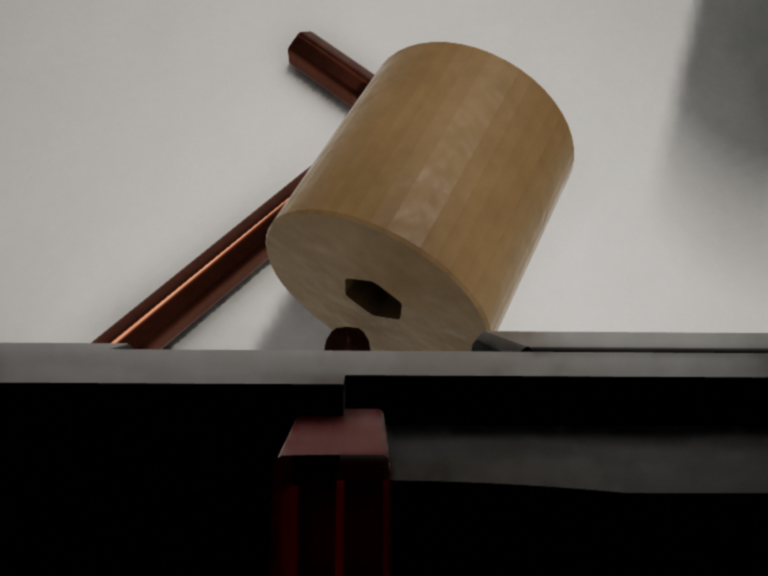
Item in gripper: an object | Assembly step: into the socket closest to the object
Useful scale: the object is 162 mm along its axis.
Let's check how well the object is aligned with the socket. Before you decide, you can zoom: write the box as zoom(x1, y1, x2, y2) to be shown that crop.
zoom(310, 250, 440, 380)
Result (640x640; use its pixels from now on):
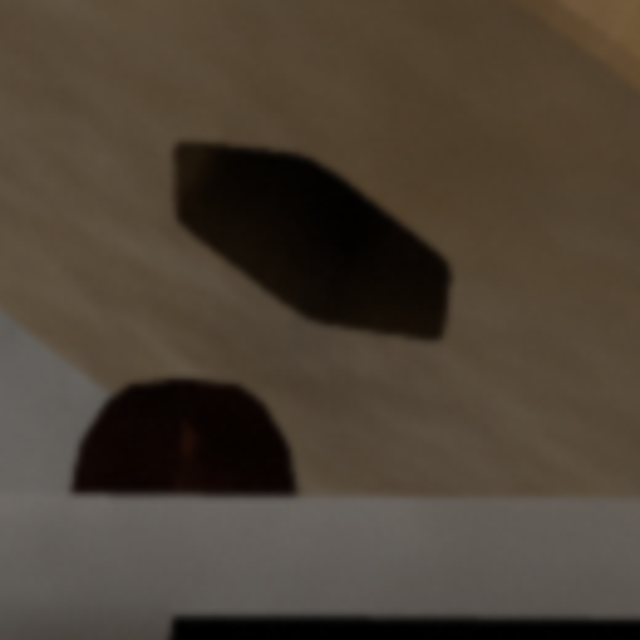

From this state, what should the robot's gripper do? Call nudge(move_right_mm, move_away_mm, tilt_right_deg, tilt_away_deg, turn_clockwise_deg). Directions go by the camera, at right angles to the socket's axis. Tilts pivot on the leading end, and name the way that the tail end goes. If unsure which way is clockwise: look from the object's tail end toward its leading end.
nudge(1.1, -4.1, -28, -10, 0)

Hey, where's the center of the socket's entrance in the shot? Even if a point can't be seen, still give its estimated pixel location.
(310, 242)

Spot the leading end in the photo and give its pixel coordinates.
(186, 391)

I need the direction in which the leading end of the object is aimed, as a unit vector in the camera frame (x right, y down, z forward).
[0.01, -0.96, 0.26]

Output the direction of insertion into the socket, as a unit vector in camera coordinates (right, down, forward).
[0.44, -0.77, 0.46]

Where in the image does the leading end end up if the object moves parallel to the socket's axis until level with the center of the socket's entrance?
(256, 270)

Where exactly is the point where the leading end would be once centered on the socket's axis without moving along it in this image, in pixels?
(238, 366)
